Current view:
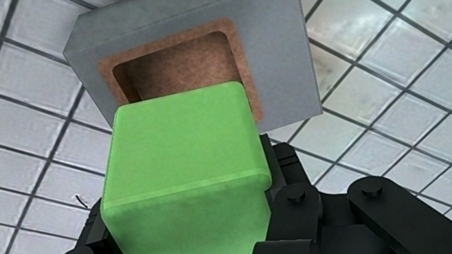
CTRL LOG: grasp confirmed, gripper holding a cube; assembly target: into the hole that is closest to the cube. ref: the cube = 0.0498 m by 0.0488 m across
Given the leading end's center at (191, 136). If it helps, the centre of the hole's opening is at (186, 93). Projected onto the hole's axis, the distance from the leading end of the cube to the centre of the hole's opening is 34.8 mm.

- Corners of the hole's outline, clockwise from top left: (108, 67), (224, 28), (254, 116), (155, 148)
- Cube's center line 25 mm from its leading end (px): (195, 181)
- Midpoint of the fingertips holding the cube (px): (197, 182)
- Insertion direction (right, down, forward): [-0.13, -0.57, 0.81]
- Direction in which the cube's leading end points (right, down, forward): [-0.14, -0.57, 0.81]
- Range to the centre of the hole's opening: 19.2 cm
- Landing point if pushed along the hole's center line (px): (187, 89)
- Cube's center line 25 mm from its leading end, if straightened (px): (195, 181)

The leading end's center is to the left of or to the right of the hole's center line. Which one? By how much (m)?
0.0005 m right

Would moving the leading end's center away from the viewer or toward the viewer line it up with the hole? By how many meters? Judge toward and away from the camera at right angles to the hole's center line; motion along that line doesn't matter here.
0.0025 m away

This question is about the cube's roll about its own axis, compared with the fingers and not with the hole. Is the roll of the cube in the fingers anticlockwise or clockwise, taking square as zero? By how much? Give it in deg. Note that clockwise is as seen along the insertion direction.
6° clockwise

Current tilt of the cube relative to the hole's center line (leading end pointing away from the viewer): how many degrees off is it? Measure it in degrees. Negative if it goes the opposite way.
0

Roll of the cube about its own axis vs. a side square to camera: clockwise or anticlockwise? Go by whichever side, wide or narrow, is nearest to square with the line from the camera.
Anticlockwise

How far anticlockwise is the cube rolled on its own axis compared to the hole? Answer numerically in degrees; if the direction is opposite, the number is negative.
-7

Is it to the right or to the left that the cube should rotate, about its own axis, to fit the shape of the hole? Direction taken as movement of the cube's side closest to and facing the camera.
Left

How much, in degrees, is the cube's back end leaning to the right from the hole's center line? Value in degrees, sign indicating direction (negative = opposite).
0
